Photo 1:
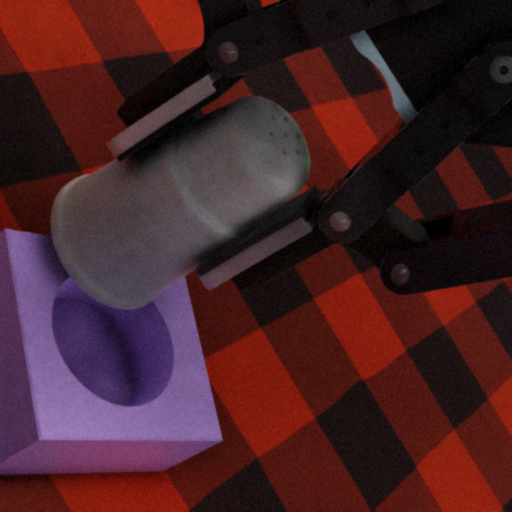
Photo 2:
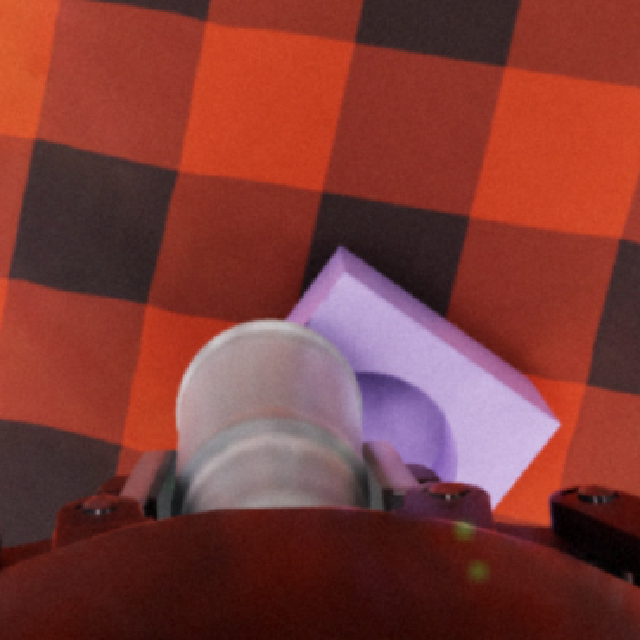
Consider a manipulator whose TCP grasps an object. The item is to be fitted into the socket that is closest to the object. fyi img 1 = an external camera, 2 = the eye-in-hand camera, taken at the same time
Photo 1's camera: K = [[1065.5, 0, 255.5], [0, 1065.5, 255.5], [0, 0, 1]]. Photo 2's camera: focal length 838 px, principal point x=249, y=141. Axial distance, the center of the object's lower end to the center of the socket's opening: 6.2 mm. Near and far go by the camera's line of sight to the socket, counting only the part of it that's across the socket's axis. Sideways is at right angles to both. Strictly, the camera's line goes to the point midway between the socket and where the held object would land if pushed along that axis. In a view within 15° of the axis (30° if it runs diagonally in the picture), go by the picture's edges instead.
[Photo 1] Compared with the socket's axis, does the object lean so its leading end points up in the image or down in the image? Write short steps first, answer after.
Leading end at x=108, y=243
50 mm back along its center line: x=225, y=172
If it were straight, that would be at x=217, y=161
The difference has a component of 13.3 px down in the image
At about 3.7 px/mm, that's 13.3 / 3.7 = 3.6 mm
Its tail end leans asin(3.6 / 50) = 4° that way, so its leading end points up in the image
Final answer: up
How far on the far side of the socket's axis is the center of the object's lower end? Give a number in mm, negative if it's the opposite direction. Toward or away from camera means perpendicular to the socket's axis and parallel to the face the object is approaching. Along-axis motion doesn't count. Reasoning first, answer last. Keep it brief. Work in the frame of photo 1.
Photo 1: leading end at x=108, y=243, socket at x=115, y=336
Photo 2: leading end at x=268, y=407, socket at x=365, y=459
Let g be the gap along the axis, d the offset away from photo 1's camera, and s the offset downward in photo 1
s ≈ -23.6 mm
In photo 1 it looks 13.3 mm out along the axis: 0.71 g + 0.71 d + 0.04 s = 13.3
In photo 2 it looks -13.3 mm out along the axis: 0.44 g - 0.88 d + 0.16 s = -13.3
Solving: g = 6.2 mm, d = 13.9 mm
Final answer: 13.9
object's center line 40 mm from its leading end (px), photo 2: x=272, y=495
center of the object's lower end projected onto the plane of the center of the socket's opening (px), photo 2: x=270, y=397
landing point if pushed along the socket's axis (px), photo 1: x=95, y=252
